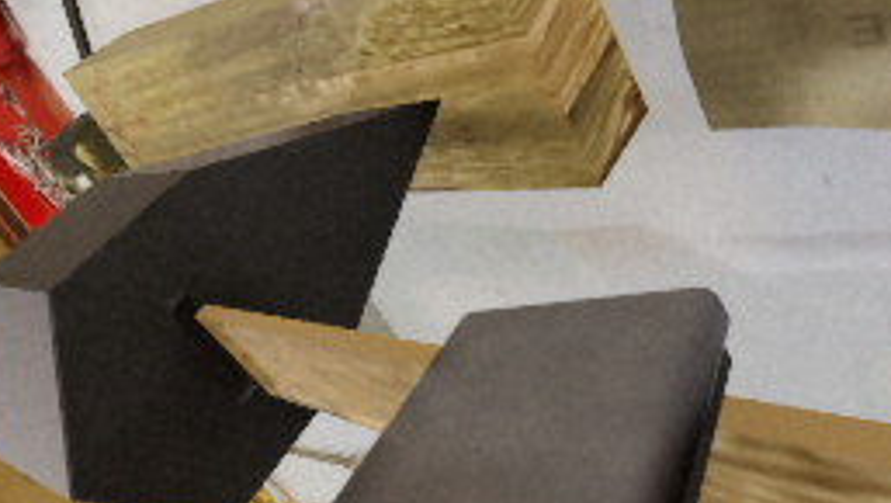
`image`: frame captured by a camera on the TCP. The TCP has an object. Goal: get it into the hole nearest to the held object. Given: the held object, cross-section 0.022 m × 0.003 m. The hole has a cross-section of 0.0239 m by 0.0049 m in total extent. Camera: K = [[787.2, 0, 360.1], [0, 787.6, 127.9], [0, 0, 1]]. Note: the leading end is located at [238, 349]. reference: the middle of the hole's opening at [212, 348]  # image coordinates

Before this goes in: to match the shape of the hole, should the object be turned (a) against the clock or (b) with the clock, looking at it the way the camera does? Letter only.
b
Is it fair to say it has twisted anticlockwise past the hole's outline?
Yes
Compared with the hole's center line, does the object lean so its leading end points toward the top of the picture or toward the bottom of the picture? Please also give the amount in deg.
2 degrees up
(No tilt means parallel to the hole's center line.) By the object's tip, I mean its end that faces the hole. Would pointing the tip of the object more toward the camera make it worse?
No
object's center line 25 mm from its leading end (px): [303, 367]
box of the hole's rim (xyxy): [170, 293, 251, 401]
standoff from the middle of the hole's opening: 0.0061 m
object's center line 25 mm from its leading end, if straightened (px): [325, 367]
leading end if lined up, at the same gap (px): [230, 352]
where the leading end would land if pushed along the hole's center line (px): [220, 346]
